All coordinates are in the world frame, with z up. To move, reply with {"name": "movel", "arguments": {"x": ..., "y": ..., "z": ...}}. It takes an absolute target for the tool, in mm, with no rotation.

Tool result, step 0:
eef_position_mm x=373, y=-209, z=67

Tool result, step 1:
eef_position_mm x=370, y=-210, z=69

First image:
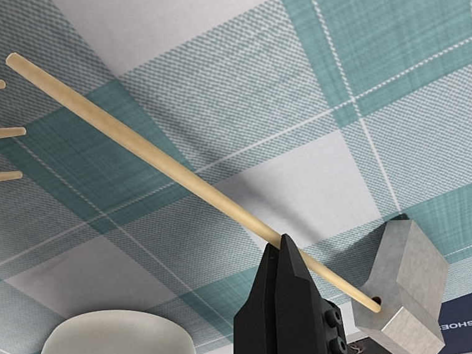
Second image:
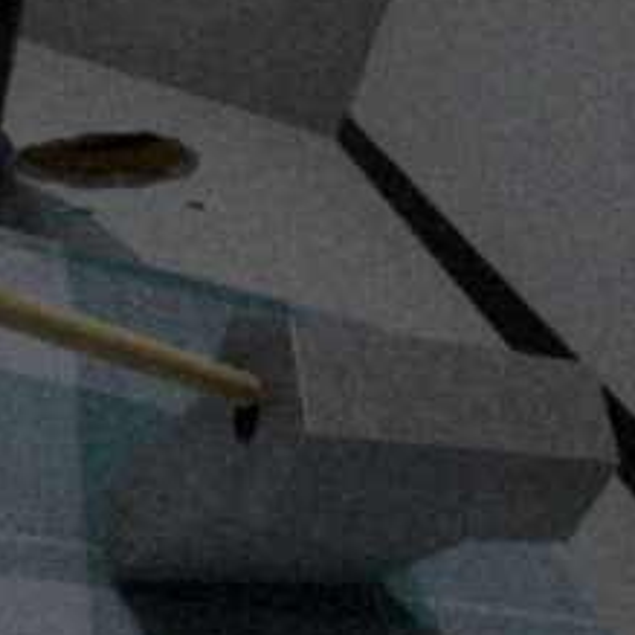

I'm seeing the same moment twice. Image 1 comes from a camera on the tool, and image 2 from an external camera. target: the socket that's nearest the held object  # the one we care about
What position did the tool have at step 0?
x=373, y=-209, z=67
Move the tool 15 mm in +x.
{"name": "movel", "arguments": {"x": 385, "y": -210, "z": 69}}
